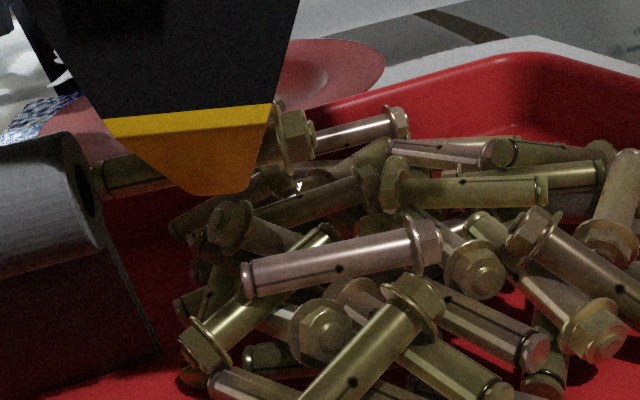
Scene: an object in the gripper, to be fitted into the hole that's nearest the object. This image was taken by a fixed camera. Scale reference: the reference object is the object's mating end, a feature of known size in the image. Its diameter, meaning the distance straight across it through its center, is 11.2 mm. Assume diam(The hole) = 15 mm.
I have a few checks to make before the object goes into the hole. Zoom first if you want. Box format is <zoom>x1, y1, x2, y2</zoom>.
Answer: <zoom>50, 120, 190, 260</zoom>
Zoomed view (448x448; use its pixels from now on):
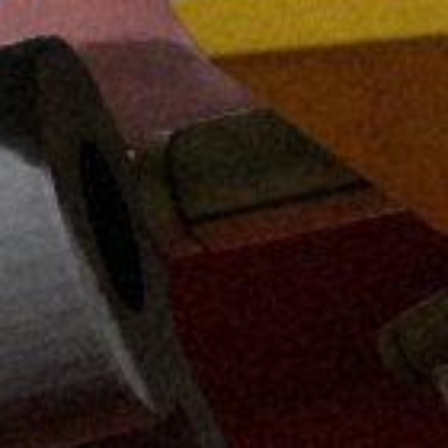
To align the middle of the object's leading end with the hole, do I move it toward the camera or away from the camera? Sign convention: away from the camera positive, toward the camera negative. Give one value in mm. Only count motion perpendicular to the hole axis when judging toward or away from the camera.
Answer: -4.1
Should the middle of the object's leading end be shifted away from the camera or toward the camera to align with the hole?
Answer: toward
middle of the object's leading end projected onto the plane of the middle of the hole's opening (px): (117,207)
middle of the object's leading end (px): (158,197)
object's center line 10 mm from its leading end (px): (270,171)
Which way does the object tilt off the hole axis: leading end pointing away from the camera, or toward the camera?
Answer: away
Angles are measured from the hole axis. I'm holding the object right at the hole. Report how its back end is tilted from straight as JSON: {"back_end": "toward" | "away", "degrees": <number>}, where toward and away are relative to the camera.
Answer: {"back_end": "toward", "degrees": 11}
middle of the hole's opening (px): (112,226)
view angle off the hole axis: 78 deg
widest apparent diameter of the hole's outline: 182 px
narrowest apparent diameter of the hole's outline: 39 px
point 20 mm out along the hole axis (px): (351,164)
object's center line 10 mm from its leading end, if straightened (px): (275,166)
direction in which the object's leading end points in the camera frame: [-0.98, 0.21, 0.06]
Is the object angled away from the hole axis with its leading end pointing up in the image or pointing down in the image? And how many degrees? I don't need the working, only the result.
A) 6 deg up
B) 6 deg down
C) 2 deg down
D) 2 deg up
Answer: D
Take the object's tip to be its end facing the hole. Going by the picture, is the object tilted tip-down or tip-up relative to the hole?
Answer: tip-up
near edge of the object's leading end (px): (133,202)
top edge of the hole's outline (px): (85,138)
